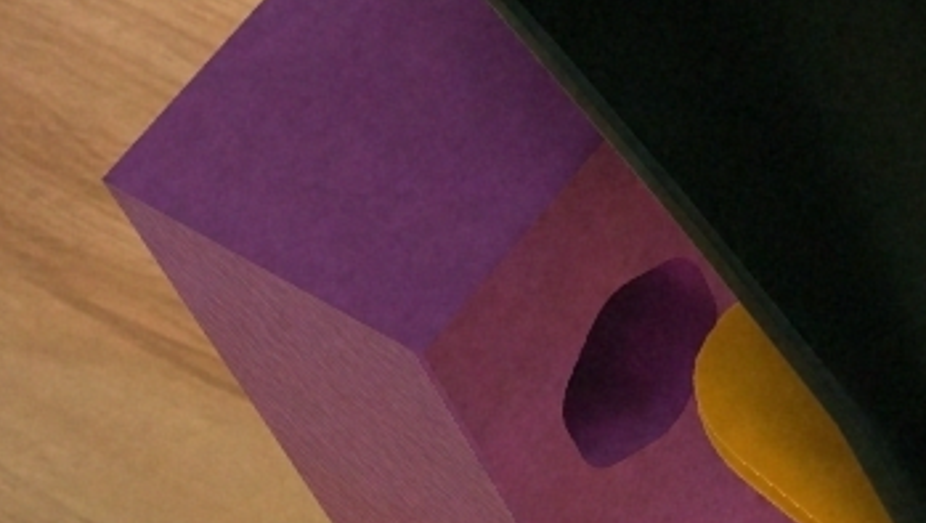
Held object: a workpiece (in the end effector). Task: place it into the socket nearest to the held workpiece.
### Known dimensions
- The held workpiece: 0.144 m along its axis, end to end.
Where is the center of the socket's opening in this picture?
[641, 363]

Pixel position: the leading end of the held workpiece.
[723, 327]

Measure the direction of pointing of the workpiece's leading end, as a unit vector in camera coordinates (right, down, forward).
[-0.75, -0.57, 0.33]

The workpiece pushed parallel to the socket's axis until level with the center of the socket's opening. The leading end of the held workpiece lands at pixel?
[609, 268]

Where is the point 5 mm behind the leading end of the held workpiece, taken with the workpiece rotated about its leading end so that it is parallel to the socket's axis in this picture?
[771, 352]

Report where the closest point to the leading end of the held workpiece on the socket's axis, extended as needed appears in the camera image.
[753, 422]

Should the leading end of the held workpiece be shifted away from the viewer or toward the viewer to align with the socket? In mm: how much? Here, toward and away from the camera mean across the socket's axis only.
Away, 10.8 mm

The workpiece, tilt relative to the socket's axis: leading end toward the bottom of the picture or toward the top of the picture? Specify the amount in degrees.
Up, 10°

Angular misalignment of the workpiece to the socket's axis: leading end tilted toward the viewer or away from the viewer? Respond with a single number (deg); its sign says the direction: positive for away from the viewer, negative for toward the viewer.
-12
